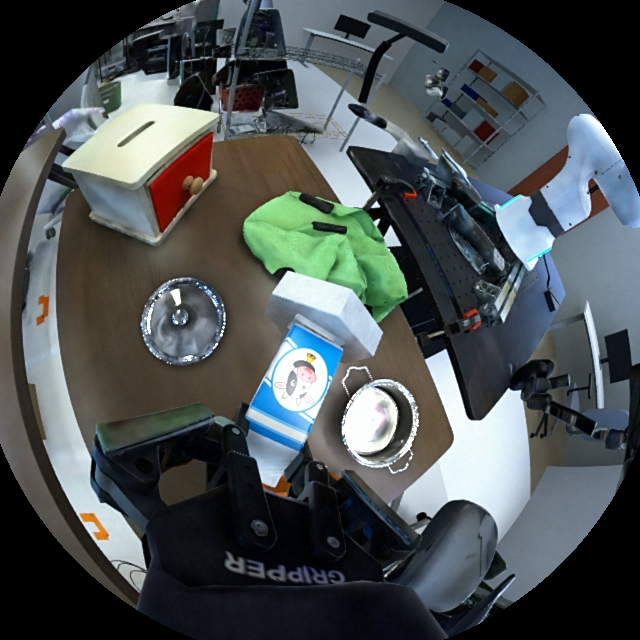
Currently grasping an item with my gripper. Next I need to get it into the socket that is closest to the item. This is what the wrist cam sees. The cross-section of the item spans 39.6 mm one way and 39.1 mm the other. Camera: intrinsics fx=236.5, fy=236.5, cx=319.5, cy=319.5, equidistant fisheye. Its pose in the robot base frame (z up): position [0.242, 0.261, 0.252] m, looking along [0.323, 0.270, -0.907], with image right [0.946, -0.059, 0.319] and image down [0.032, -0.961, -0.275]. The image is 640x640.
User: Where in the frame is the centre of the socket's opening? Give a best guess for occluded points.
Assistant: (313, 334)

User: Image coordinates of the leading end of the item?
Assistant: (312, 343)

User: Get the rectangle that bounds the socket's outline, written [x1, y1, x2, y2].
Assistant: [286, 312, 346, 351]

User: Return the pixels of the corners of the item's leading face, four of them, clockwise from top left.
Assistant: (295, 320), (344, 348), (325, 362), (284, 339)

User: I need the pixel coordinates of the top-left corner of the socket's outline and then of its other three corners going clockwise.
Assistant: (297, 312), (346, 343), (326, 351), (286, 327)

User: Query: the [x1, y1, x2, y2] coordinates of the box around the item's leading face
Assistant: [284, 320, 344, 362]

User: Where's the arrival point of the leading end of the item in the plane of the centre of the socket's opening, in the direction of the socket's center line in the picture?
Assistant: (316, 335)

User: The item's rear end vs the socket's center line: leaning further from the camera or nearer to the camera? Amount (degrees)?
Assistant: Nearer, 8°

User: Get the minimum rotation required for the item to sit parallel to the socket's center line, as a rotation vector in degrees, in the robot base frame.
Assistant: [7, -4, -1]

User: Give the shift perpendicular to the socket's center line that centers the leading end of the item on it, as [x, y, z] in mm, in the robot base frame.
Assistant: [-1.8, 1.1, -1.2]

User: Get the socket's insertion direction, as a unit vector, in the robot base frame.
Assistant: [0.52, 0.85, 0.00]

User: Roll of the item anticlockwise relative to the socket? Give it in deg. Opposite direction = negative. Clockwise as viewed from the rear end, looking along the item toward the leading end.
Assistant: +3

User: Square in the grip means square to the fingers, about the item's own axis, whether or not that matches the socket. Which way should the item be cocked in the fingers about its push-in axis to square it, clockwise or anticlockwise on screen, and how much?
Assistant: clockwise, 7°

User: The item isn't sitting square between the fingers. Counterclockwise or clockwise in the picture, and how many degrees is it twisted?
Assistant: Counterclockwise, 7°

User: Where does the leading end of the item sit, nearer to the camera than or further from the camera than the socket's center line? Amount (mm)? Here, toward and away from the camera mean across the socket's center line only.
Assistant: Hard to tell from this view: somewhere between 6 mm nearer and 4 mm further. I'd look again from closer, or from another side.

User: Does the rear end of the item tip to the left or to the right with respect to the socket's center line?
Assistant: Right

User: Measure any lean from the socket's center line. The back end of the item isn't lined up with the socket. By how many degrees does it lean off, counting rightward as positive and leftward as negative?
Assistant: +2°

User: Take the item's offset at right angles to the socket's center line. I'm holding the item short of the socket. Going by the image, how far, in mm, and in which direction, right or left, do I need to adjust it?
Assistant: 2 mm, left

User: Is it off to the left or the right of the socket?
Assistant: right
